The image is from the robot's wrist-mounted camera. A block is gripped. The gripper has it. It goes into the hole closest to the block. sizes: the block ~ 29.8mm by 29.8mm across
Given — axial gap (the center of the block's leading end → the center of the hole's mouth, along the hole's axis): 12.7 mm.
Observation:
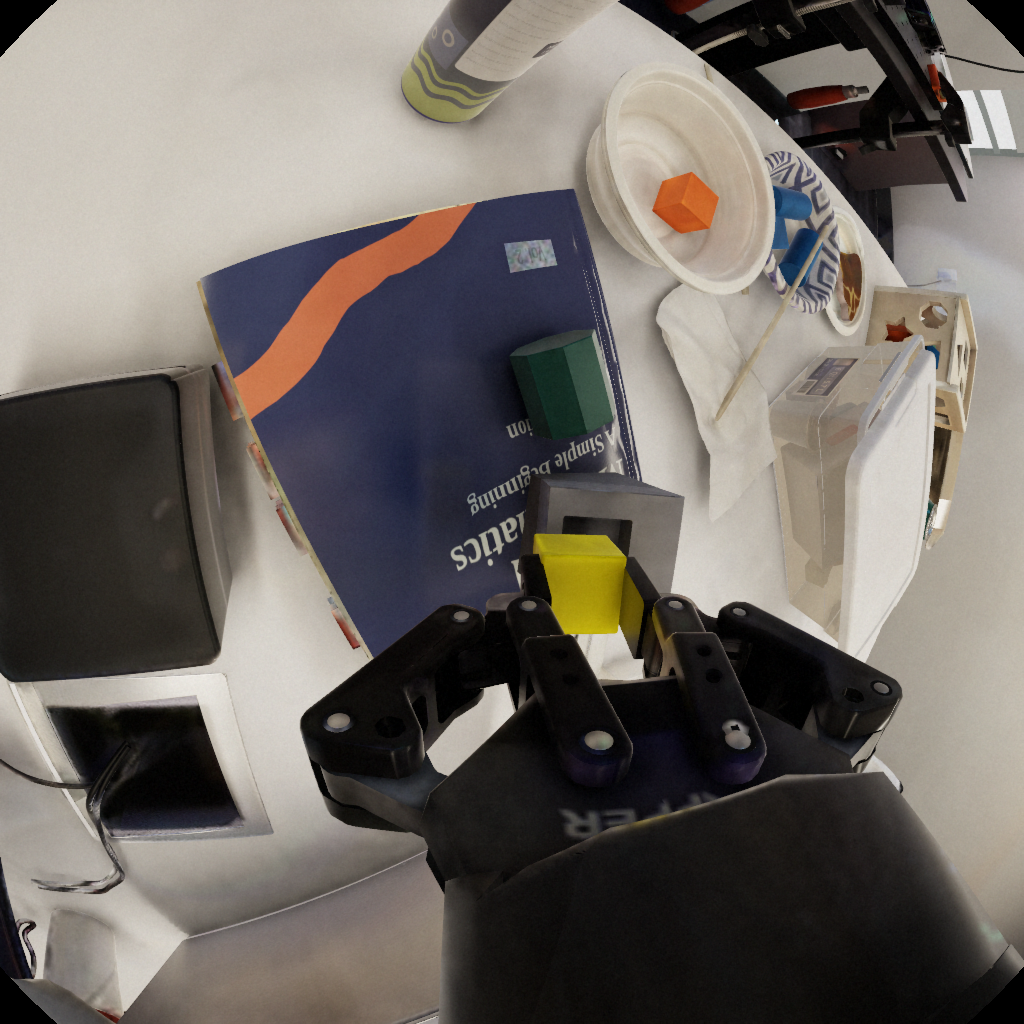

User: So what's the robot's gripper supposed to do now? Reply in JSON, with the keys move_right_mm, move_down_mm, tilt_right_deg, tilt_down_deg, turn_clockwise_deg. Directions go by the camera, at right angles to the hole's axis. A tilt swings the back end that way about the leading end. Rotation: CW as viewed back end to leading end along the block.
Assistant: {"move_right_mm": 13.9, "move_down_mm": -3.4, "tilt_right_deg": 0, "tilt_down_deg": -2, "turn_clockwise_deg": 2}
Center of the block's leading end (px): [568, 569]
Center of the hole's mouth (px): [594, 552]
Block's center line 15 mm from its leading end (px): [574, 582]
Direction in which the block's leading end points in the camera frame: [-0.05, -0.21, 0.98]
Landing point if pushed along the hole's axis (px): [563, 560]
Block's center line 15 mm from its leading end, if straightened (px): [575, 580]
